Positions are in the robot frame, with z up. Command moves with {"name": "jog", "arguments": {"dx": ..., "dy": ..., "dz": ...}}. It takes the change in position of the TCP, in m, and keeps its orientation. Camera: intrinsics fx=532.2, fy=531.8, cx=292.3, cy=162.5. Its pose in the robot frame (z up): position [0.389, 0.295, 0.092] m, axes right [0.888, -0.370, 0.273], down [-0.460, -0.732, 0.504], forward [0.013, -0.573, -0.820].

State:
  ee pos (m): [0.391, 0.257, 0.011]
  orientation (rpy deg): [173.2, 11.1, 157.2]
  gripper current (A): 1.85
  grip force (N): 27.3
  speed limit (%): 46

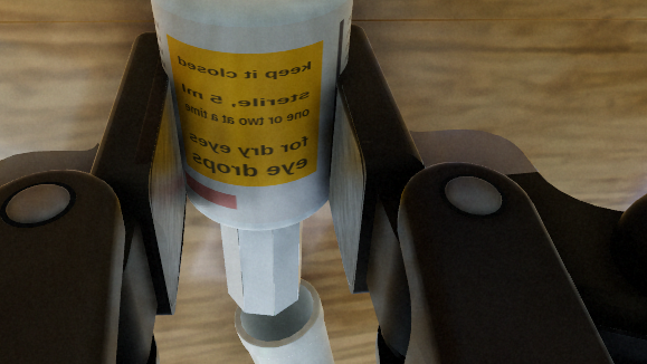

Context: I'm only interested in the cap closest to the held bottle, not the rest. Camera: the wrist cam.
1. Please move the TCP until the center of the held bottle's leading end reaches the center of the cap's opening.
{"name": "jog", "arguments": {"dx": -0.001, "dy": -0.011, "dz": -0.003}}

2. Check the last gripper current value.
1.85 A
